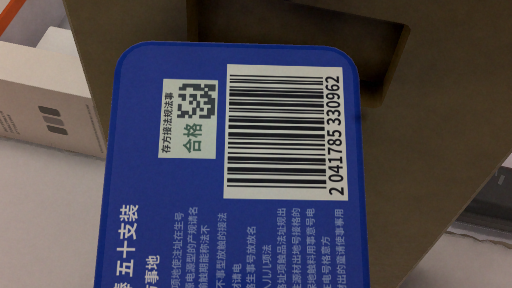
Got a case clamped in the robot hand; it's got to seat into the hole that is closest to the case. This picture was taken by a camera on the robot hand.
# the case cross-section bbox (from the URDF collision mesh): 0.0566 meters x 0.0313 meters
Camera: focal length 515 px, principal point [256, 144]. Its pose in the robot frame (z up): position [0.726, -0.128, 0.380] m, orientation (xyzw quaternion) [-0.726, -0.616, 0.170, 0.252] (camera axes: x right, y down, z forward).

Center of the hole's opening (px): [289, 50]
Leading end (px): [238, 68]
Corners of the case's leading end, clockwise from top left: [130, 35], [345, 42], [322, 93], [150, 89]
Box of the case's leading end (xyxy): [130, 35, 345, 93]
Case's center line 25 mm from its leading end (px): [236, 161]
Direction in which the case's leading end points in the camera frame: [0.01, -0.96, 0.29]
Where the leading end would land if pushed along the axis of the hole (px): [246, 41]

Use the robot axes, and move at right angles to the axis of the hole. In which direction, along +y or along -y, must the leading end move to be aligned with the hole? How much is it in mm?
11 mm +y

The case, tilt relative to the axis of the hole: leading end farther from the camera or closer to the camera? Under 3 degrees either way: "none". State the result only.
Closer

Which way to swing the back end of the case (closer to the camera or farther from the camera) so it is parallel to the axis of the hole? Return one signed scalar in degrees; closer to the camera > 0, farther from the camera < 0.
17

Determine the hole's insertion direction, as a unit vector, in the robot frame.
[-0.92, 0.39, 0.00]

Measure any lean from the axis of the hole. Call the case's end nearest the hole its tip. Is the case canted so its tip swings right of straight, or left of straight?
Left

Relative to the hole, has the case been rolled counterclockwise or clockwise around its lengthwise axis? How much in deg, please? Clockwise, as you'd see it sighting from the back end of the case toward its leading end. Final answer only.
1 degree clockwise

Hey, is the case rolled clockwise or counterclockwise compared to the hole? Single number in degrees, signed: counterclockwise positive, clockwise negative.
-1

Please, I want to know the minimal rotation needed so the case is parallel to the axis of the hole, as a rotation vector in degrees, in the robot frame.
[-7, -17, -12]

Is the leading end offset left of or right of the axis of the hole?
Left

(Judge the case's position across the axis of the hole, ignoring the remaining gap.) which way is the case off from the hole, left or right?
left

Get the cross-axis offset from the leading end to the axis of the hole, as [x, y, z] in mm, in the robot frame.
[4.5, 10.9, -0.4]
